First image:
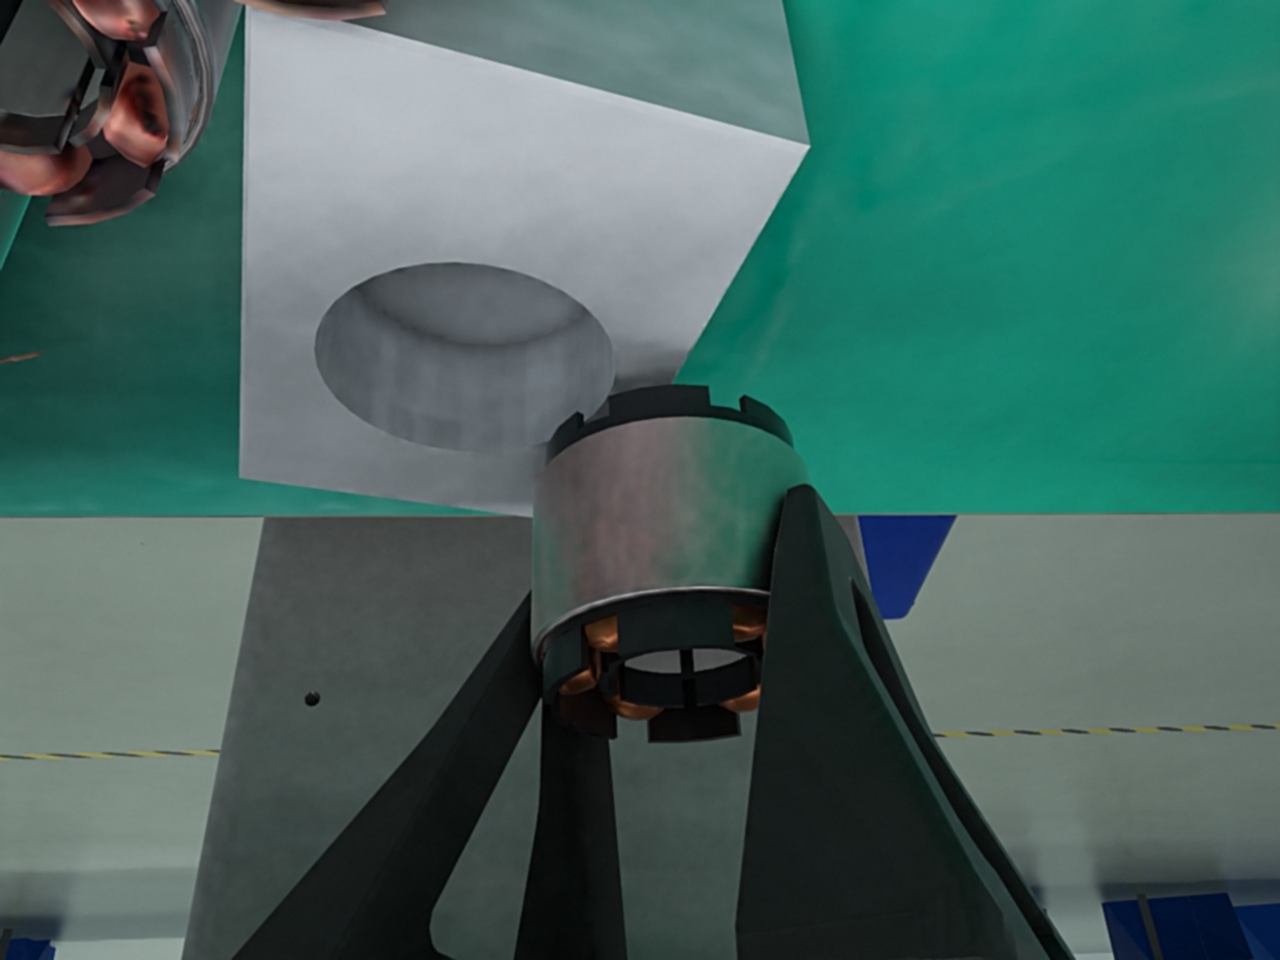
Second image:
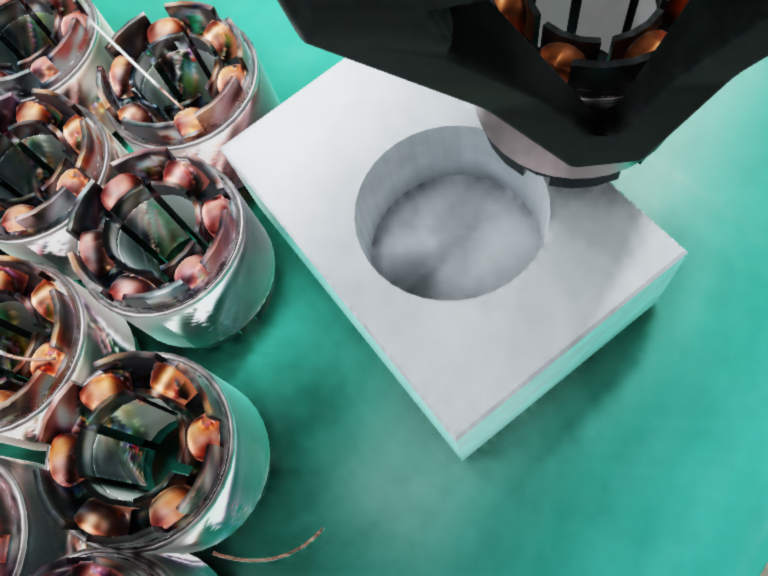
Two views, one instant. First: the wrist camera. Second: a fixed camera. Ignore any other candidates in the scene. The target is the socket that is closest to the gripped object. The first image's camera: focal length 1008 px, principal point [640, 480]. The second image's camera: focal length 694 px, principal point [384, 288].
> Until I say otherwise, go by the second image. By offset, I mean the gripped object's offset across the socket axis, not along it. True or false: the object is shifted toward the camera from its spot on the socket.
False
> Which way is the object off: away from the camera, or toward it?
away
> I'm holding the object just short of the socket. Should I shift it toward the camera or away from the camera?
I should shift it toward the camera.
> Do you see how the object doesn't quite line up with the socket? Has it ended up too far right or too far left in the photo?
It's ended up too far right.
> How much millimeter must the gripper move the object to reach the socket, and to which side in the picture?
27 mm to the left
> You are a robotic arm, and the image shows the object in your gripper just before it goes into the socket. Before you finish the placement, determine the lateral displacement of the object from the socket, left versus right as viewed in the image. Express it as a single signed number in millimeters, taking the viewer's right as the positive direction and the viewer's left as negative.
+27 mm
